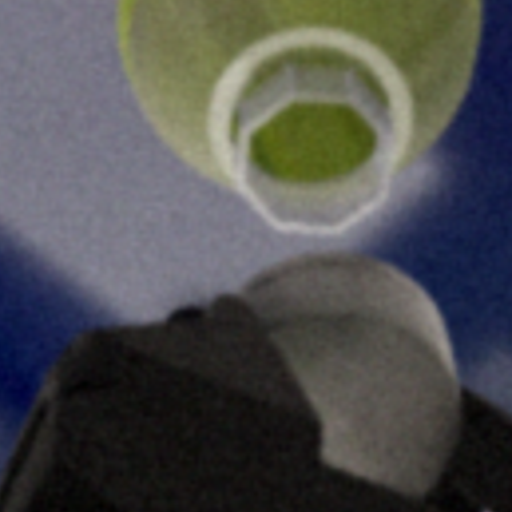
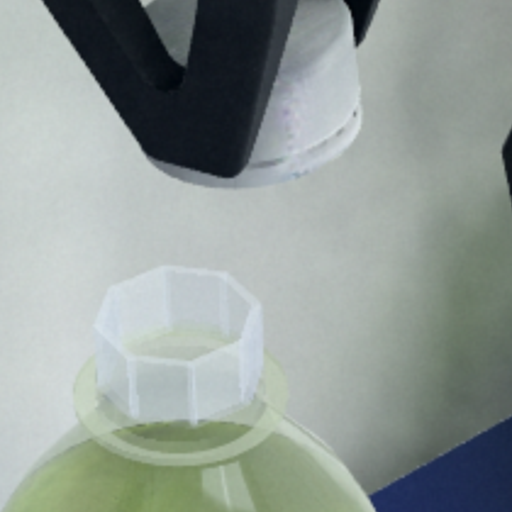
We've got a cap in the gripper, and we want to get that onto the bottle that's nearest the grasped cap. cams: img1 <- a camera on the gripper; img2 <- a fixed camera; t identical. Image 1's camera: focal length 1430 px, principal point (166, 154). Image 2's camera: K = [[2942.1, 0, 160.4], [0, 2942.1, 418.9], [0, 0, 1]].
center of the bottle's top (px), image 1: (314, 164)
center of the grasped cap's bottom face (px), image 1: (329, 358)
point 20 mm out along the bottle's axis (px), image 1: (320, 230)
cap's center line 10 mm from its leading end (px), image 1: (333, 399)
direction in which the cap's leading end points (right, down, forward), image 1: [0.06, -0.37, 0.93]
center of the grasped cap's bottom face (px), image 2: (249, 123)
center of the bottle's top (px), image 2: (176, 315)
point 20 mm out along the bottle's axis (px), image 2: (170, 203)
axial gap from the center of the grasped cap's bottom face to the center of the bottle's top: 34 mm
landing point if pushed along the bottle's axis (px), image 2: (255, 316)
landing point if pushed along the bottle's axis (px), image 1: (317, 232)
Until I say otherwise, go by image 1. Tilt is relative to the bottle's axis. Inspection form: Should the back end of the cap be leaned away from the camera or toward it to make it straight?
The back end should be leaned 4° away from the camera.
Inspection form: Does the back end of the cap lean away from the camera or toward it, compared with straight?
The back end leans 4° toward the camera.
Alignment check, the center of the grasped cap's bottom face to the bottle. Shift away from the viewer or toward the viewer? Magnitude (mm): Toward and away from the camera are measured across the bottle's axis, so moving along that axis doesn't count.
11 mm toward
